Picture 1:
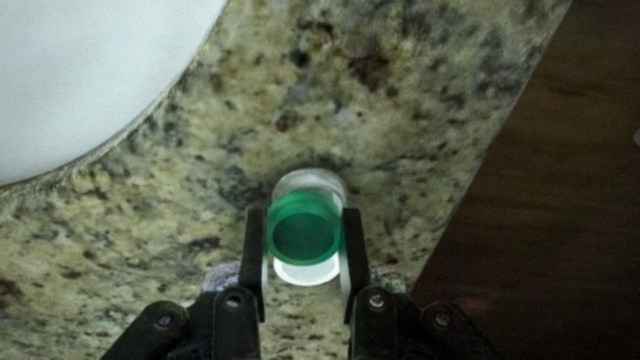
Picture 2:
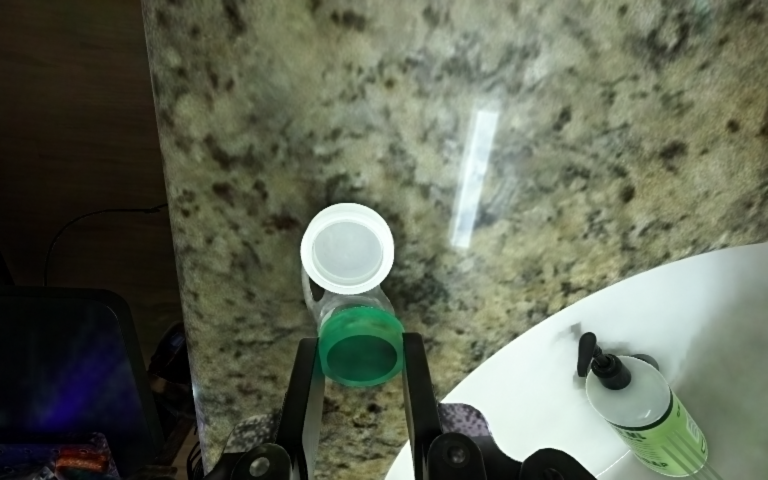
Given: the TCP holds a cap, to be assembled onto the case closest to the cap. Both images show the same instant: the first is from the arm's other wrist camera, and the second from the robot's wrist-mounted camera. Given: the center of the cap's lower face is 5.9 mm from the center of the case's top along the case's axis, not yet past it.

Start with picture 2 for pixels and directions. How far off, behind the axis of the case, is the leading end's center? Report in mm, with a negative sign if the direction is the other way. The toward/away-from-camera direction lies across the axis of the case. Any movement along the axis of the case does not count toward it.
-1.7
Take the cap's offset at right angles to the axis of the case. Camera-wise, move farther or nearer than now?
Farther
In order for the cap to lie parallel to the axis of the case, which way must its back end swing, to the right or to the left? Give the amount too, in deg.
2 degrees left
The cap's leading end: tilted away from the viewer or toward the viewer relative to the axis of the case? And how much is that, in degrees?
9 degrees toward
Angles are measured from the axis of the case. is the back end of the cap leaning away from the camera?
yes
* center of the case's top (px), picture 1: (311,209)
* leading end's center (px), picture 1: (303,222)
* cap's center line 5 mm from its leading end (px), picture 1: (303,230)
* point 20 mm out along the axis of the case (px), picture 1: (314,247)
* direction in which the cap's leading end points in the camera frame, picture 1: [-0.04, -0.54, 0.84]
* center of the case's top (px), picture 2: (353,331)
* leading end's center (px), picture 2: (362,338)
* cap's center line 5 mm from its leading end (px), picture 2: (362,349)
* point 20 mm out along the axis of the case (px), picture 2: (350,371)
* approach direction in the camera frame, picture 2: [-0.04, -0.39, 0.92]
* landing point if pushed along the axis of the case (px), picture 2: (362,327)
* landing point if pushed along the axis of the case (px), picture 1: (302,212)
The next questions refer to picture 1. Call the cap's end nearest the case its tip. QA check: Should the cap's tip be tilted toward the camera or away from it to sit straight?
The tip should be tilted 9° toward the camera.
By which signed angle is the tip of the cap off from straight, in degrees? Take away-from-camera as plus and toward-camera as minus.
+9°
